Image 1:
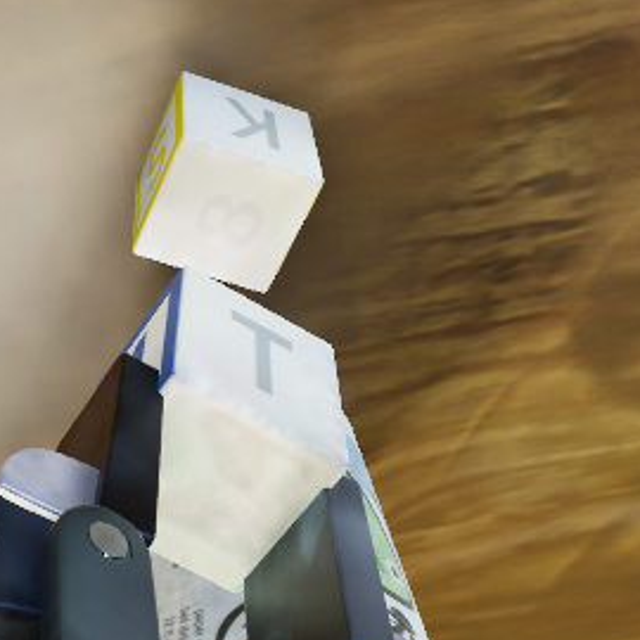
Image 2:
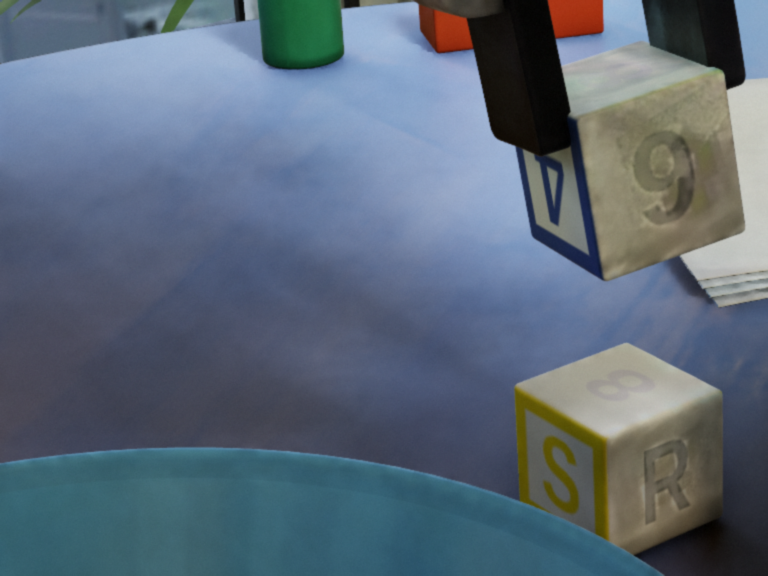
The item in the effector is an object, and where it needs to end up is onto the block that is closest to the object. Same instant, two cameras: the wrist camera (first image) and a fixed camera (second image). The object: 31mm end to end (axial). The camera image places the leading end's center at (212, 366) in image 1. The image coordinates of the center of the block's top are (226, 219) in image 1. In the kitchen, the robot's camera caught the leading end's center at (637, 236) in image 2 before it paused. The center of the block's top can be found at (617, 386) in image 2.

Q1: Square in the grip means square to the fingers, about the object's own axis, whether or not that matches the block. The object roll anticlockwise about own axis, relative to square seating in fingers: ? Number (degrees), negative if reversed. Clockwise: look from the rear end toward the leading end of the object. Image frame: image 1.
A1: 0.4

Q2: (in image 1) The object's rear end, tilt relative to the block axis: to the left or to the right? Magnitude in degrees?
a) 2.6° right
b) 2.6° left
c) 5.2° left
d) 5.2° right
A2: b

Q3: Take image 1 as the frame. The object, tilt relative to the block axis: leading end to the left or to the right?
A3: right

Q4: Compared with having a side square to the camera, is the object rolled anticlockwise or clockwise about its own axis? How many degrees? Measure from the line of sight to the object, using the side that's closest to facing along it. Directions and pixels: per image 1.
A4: 30.8° clockwise

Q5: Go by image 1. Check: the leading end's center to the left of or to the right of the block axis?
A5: left

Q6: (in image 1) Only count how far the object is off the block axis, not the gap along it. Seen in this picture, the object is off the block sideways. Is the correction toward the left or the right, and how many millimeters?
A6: Toward the right, 4 mm

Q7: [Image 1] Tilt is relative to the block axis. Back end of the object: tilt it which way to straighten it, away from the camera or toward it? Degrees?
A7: Away from the camera, 6.9°

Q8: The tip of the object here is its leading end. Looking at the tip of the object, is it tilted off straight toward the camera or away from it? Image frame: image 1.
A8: Away

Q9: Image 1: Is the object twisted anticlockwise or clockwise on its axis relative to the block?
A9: clockwise

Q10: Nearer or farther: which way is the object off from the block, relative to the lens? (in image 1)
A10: Farther
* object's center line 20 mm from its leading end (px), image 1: (210, 440)
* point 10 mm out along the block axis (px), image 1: (229, 248)
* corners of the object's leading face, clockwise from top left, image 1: (183, 260), (335, 344), (239, 463), (94, 386)
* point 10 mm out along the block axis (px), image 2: (616, 340)
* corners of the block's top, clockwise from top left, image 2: (510, 383), (627, 339), (725, 389), (606, 438)
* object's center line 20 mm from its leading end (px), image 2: (620, 134)
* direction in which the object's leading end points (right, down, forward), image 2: [0.19, 0.90, 0.38]
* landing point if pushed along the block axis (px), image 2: (640, 402)
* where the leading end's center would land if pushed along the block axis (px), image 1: (206, 249)

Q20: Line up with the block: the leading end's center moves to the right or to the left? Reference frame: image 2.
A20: left
